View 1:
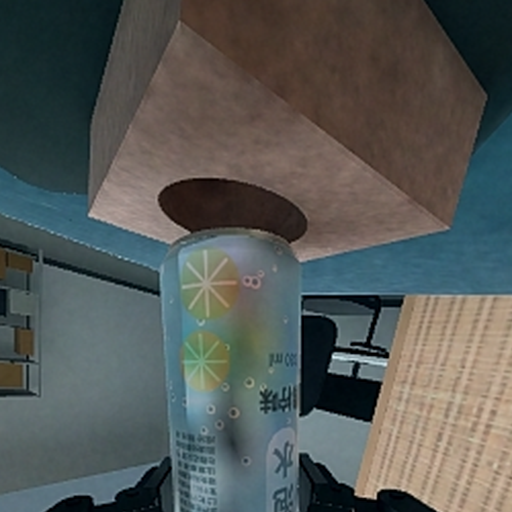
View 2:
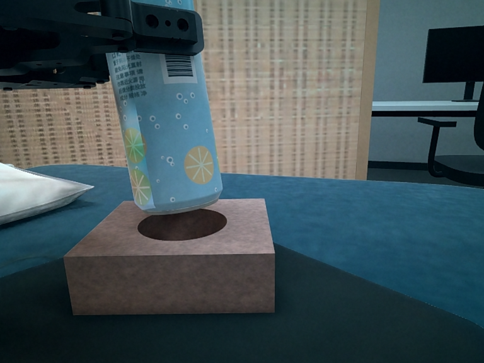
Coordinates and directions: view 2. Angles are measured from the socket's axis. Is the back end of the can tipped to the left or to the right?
left
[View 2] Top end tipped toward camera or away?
away
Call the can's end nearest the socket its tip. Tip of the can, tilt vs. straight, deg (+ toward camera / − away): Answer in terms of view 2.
8°
